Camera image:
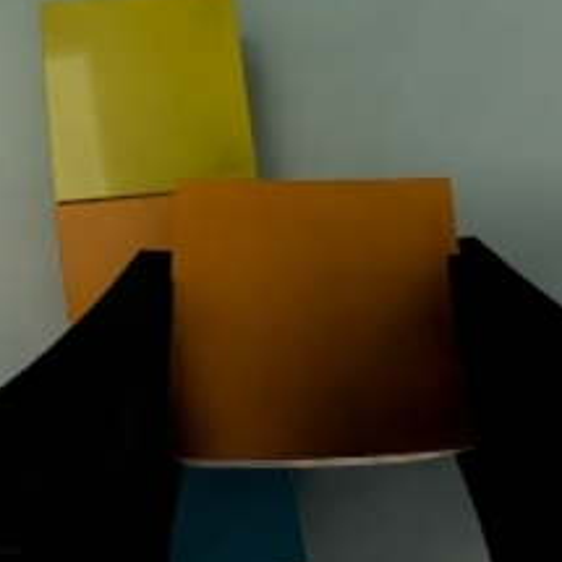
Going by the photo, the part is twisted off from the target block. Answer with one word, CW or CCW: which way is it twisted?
CW
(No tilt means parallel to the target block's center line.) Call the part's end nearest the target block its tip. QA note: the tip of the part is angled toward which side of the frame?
Right
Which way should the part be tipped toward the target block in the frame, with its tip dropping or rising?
rising
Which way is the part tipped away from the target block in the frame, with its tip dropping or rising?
dropping
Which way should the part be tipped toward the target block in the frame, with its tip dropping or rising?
rising
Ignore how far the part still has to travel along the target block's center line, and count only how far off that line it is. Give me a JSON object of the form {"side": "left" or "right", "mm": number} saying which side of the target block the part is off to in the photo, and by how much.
{"side": "right", "mm": 23.5}
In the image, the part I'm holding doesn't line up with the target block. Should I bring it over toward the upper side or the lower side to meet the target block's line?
upper
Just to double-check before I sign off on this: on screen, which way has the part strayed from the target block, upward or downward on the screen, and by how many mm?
Downward, 10.5 mm
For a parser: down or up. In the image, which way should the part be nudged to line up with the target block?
up
